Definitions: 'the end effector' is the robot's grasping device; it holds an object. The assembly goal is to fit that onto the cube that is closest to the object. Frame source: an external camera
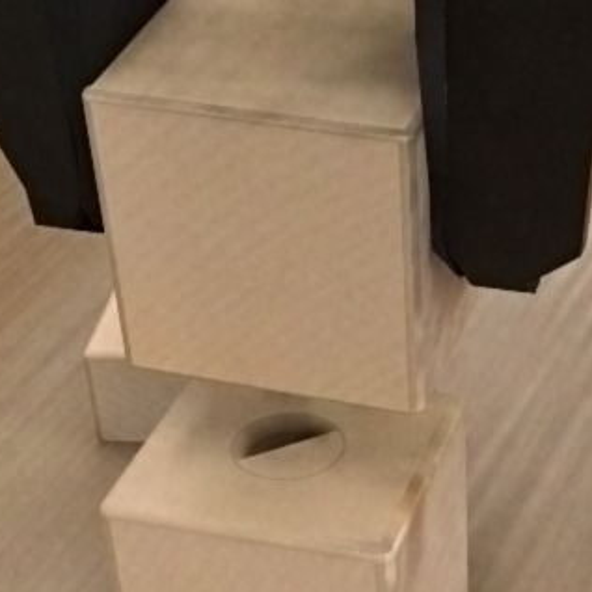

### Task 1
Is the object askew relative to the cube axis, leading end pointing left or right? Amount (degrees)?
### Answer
Right, 0.3 deg

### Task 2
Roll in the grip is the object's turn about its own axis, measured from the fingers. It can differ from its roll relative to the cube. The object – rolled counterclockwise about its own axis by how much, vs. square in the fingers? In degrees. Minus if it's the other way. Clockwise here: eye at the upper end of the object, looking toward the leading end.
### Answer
-2.1

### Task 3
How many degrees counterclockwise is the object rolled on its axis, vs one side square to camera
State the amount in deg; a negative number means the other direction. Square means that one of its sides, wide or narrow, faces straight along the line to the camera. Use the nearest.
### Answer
-22.9

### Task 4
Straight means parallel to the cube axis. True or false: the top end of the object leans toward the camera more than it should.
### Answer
True

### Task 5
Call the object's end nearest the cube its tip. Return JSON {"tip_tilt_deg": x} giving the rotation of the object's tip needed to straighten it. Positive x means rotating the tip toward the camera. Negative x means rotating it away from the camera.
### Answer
{"tip_tilt_deg": 3.2}

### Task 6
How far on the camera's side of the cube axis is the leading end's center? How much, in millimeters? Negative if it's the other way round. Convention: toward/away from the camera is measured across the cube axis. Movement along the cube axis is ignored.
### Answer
-4

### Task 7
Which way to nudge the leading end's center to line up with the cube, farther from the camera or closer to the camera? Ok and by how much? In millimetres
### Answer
Closer, 4 mm

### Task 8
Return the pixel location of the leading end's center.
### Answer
[321, 307]

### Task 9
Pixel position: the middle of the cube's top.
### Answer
[288, 445]

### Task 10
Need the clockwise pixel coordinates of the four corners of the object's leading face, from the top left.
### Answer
[237, 211], [508, 250], [420, 420], [120, 368]

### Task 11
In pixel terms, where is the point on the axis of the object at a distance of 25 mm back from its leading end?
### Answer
[303, 82]

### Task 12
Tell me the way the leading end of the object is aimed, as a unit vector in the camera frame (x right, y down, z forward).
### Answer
[0.04, 0.75, 0.66]

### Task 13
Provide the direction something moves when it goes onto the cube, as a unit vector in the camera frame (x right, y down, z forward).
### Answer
[0.04, 0.79, 0.62]

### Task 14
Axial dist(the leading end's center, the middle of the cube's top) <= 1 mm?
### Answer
No

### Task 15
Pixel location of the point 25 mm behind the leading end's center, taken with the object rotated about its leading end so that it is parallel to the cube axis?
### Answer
[304, 75]

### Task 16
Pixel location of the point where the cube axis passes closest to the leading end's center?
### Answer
[277, 331]

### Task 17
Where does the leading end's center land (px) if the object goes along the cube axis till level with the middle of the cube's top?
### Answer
[330, 420]
